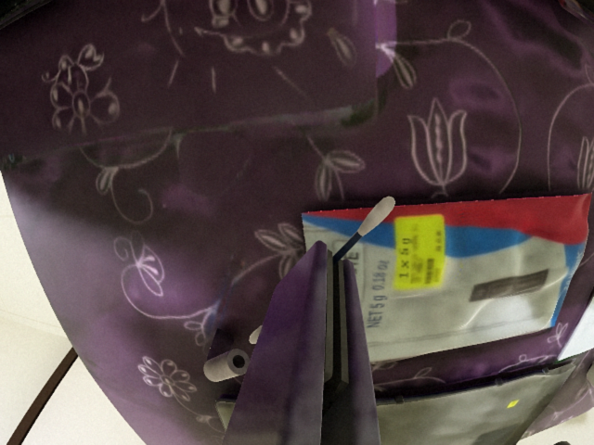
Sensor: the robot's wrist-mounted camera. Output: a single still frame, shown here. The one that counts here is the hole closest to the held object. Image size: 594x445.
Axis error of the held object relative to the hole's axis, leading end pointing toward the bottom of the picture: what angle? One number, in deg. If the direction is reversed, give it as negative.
13

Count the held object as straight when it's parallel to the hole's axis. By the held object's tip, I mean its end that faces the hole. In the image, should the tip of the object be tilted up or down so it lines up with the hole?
up

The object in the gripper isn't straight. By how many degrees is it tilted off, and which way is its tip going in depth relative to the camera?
5°, tip toward the camera

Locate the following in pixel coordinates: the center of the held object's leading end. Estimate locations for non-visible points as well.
(251, 341)

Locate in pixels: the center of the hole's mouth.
(238, 361)

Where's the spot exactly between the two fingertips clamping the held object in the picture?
(313, 277)

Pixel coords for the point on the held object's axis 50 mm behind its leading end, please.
(328, 266)

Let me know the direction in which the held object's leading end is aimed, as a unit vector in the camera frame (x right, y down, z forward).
[-0.58, 0.70, 0.41]

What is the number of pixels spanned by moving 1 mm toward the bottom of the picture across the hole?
2.2

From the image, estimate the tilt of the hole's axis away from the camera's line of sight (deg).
33 deg

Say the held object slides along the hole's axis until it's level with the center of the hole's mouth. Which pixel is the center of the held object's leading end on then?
(233, 349)
